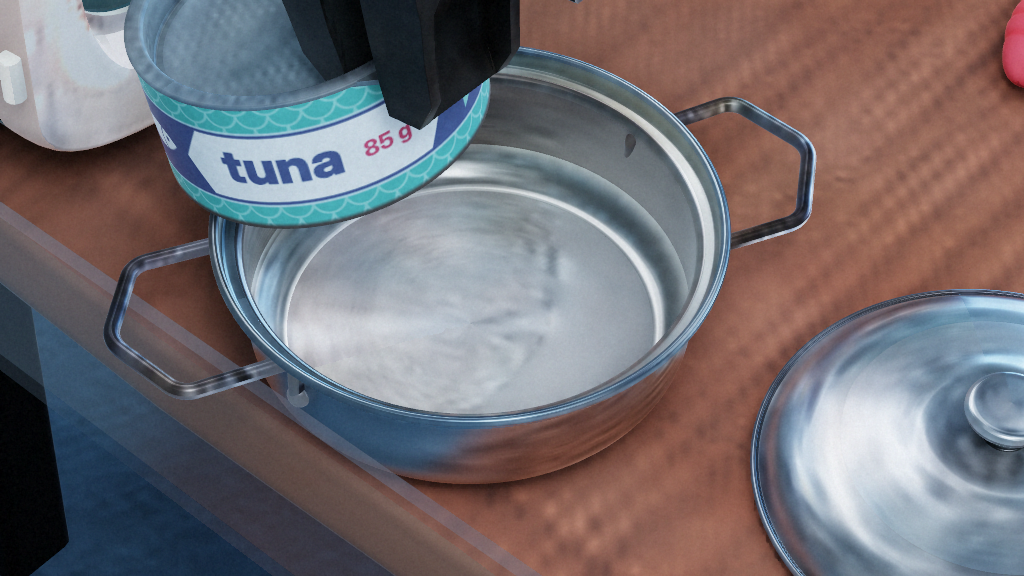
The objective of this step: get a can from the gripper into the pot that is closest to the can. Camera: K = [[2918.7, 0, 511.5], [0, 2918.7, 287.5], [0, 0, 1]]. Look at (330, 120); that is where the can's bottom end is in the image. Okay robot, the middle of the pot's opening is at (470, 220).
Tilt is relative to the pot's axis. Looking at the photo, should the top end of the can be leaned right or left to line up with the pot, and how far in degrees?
Right, 13°
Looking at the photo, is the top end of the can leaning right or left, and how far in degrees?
Left, 13°
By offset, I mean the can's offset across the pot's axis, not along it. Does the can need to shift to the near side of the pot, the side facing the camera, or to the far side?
near
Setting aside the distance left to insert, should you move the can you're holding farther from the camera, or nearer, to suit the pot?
Nearer
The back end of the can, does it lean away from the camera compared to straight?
Yes
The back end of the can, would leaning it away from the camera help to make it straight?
No
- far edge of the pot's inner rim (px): (462, 46)
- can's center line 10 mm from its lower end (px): (318, 81)
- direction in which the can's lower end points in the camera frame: [0.21, 0.72, 0.67]
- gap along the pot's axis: 7.8 mm
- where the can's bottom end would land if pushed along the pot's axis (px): (332, 148)
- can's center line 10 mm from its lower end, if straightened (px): (329, 83)
